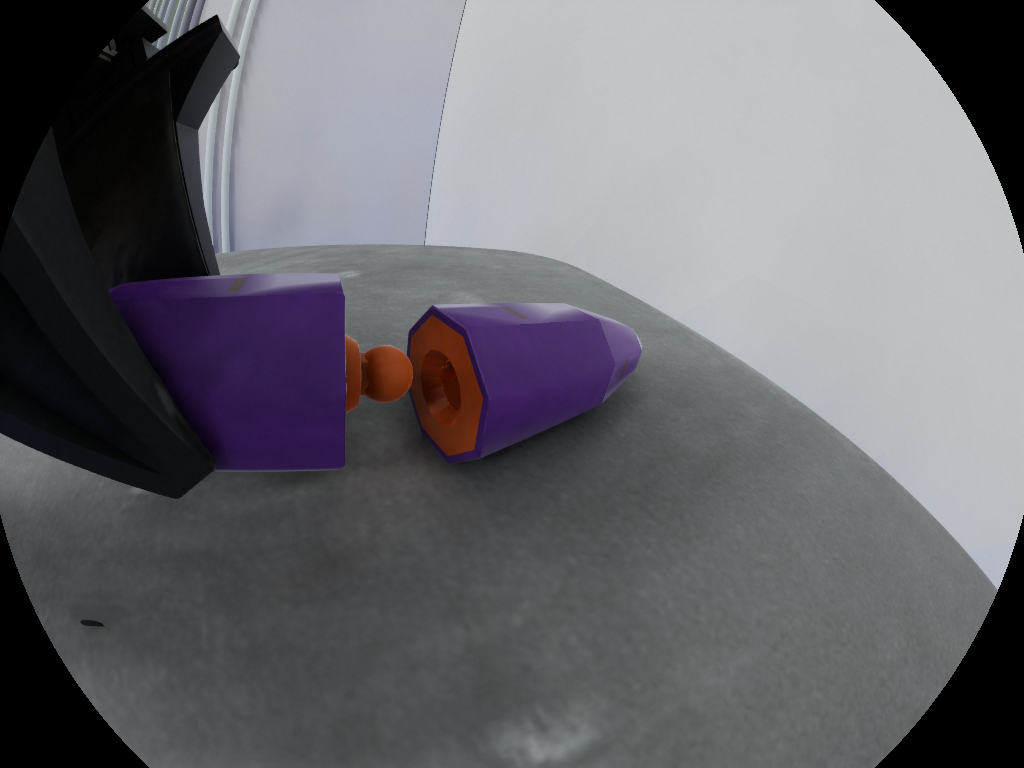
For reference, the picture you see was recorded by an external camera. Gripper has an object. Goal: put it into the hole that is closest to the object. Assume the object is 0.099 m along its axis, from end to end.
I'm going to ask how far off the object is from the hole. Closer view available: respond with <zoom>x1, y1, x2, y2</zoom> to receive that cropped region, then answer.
<zoom>130, 190, 520, 580</zoom>
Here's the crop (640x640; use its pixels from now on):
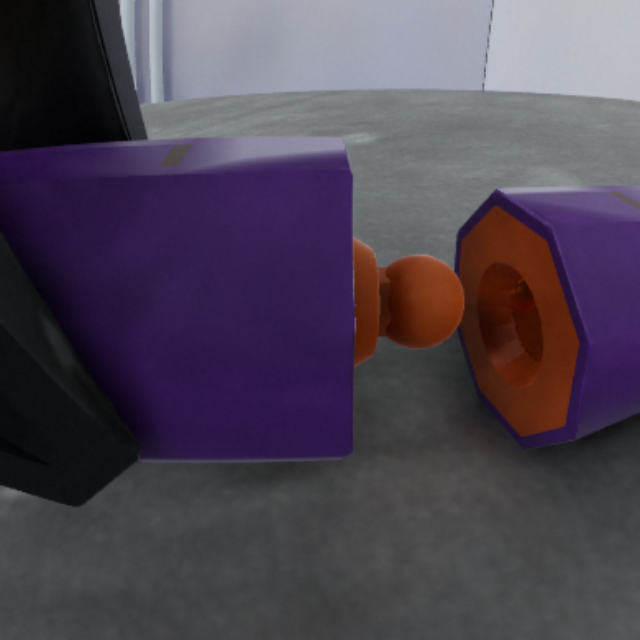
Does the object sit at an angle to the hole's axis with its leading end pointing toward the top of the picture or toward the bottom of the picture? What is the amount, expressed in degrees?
11° down
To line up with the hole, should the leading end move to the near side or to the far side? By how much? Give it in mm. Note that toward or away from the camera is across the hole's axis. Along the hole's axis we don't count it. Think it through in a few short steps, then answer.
Leading end at [462, 301], hole at [508, 325]
Gap along the axis ≈ 8.6 mm
Pushed straight in, it lands at [523, 289]
Its miss has a component of 22.1 px to the near side
Scale that way ≈ 3.69 px/mm
Offset = 22.1 / 3.69 = 6.0 mm
Answer: 6.0 mm to the far side
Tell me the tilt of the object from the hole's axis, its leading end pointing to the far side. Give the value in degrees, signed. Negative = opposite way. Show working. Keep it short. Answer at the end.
If it were straight, the object would be seen about 66° from end-on
It's seen about 73° from end-on
Its tail end leans 73 - 66 = 7° to the far side, so its leading end points to the near side
Answer: -7
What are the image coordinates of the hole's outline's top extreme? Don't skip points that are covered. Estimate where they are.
[495, 264]
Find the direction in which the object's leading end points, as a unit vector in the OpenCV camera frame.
[0.84, -0.02, 0.54]
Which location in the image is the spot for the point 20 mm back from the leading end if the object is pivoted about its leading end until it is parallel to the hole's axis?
[299, 336]
